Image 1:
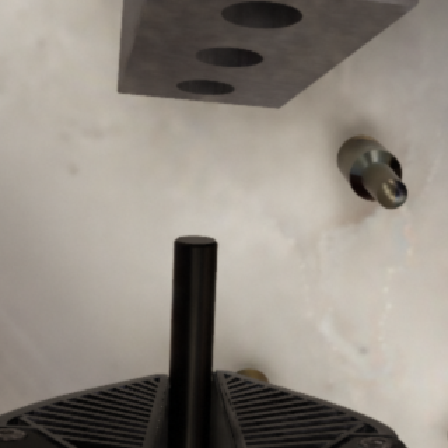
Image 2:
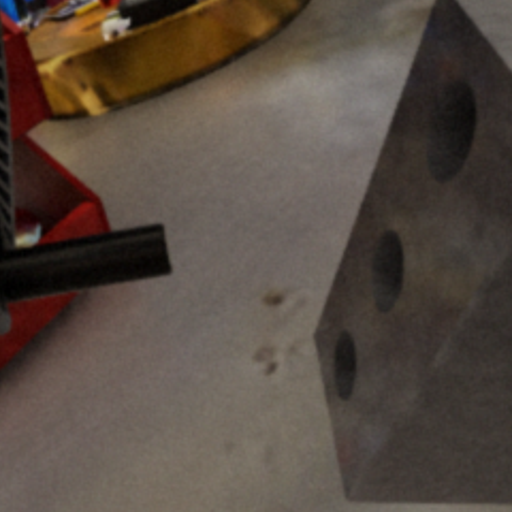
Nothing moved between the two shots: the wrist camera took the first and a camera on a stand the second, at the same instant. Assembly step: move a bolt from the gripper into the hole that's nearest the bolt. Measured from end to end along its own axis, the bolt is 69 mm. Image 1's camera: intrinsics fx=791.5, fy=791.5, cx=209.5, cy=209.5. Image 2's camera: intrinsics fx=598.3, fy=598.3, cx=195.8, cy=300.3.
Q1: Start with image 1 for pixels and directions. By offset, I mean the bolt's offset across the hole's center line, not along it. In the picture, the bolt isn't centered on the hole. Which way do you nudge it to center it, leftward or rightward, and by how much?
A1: Rightward, 4.2 mm
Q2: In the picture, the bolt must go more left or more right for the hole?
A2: More right
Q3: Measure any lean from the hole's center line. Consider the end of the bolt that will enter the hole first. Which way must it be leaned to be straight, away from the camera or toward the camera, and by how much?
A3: Away from the camera, 15°
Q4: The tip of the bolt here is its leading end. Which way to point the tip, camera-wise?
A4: Away from the camera.
